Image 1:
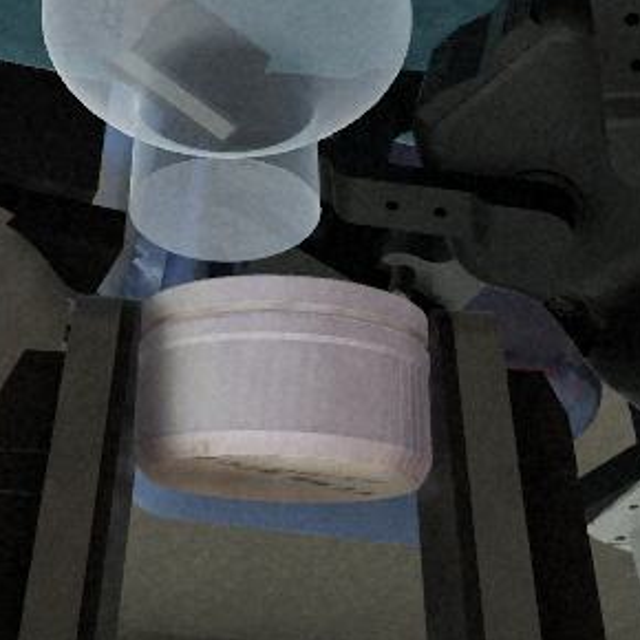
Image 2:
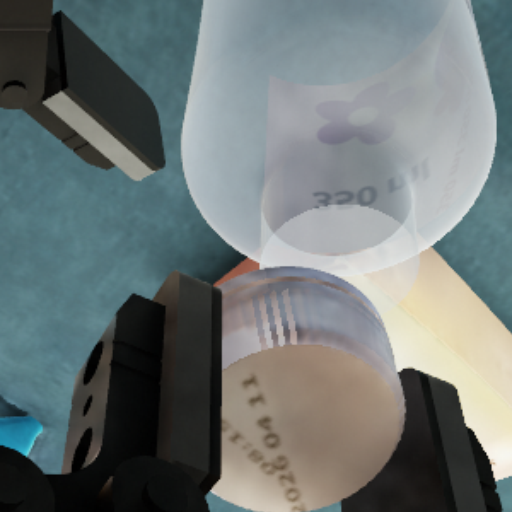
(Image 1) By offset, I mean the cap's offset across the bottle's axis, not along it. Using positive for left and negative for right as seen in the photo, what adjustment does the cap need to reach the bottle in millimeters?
+7.4 mm
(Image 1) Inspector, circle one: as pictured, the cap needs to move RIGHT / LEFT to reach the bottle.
Left
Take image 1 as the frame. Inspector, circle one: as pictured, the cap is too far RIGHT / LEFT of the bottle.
Right
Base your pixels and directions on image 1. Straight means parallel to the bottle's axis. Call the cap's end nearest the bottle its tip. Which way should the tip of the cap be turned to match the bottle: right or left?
Left
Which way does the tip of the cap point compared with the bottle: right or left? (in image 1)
Right
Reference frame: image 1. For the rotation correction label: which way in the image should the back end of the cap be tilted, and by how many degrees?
Right, 2°
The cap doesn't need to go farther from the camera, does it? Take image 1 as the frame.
Yes, it does.
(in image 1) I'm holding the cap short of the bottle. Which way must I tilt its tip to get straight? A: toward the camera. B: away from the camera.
B
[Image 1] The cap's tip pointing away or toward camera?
toward
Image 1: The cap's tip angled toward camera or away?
toward
